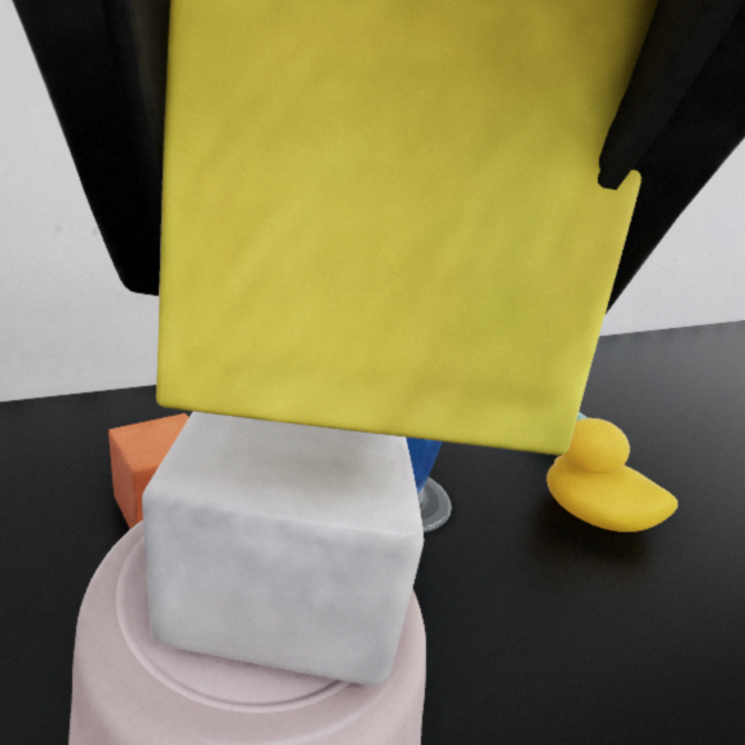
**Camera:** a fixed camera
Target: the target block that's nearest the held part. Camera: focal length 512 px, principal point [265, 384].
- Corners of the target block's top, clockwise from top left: [209, 379], [402, 402], [426, 532], [139, 489]
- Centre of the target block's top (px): [293, 438]
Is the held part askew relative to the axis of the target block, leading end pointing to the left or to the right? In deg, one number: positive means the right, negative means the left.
-1
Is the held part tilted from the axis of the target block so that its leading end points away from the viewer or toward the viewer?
Toward
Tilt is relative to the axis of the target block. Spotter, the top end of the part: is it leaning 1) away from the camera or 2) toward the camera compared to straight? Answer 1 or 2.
1
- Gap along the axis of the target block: 12.8 mm
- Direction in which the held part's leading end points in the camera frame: [-0.10, 0.96, 0.25]
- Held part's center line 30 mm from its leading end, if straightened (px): [390, 81]
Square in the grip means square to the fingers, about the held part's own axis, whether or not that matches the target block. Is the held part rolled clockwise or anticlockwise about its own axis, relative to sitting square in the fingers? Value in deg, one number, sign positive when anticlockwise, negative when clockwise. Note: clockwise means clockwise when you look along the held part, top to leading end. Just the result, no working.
1
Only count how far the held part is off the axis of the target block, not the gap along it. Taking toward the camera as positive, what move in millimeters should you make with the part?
-8.1 mm
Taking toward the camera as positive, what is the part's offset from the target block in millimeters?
8.1 mm
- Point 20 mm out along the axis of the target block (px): [306, 300]
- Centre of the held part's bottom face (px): [348, 385]
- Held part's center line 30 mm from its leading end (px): [389, 94]
